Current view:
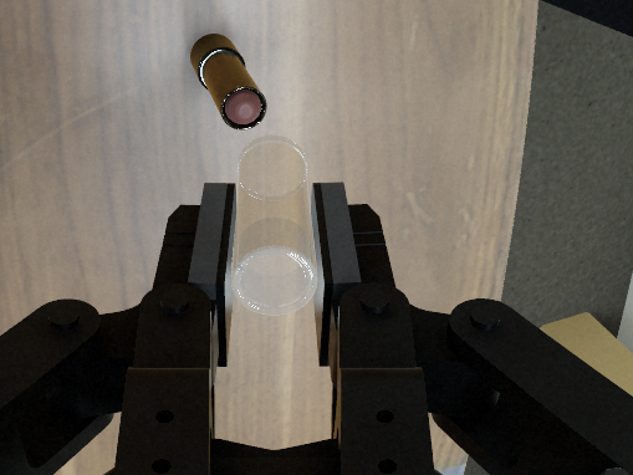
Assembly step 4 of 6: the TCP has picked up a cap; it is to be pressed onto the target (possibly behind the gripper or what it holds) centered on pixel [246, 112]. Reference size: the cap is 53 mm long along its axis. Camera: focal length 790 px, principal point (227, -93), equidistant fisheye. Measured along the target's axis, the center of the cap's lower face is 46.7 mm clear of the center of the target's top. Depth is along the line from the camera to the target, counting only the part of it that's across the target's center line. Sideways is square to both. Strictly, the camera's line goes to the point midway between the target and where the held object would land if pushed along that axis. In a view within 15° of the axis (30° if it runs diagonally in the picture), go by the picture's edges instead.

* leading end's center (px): (272, 166)
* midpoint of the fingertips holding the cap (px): (274, 235)
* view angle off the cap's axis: 27°
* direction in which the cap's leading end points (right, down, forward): [0.04, -0.14, 0.99]
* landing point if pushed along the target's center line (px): (236, 104)
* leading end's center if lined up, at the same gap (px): (283, 175)
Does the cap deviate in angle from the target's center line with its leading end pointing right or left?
right
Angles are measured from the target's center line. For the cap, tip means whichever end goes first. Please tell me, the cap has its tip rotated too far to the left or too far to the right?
Too far to the right.
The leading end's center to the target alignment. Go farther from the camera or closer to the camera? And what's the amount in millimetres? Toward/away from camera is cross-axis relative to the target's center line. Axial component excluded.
farther, 4.0 mm
